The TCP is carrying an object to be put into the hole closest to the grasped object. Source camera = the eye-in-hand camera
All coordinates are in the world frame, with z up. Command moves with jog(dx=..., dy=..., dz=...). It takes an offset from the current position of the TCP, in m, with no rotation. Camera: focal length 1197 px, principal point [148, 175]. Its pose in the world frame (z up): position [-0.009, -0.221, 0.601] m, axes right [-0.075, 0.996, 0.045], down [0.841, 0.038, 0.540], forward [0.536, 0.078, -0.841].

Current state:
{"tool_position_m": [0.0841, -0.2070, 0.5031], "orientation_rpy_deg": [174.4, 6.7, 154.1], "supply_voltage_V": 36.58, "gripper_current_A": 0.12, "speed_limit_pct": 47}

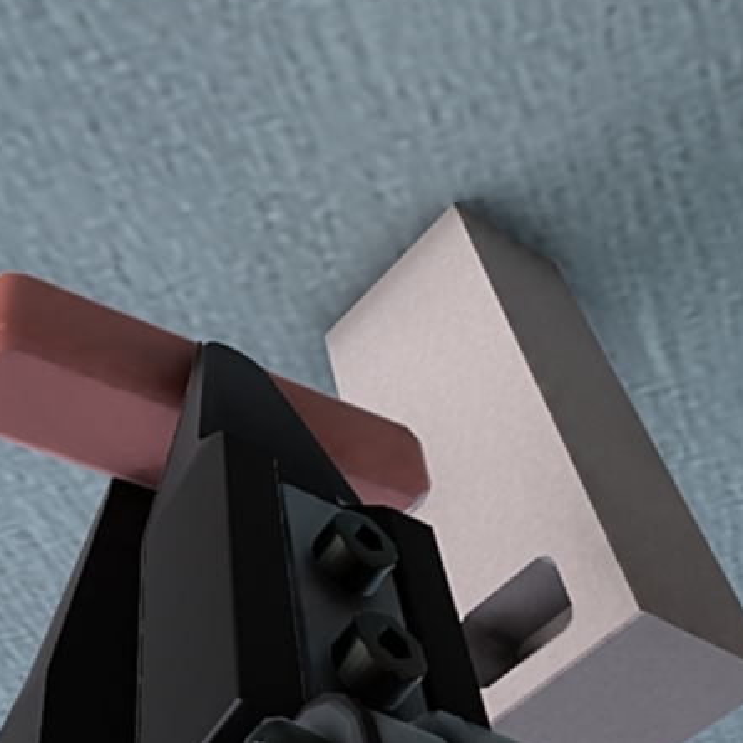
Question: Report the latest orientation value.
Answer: [174.4, 6.7, 154.1]
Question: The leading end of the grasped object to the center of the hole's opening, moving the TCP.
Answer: jog(dx=0.0249, dy=0.0216, dz=-0.0015)
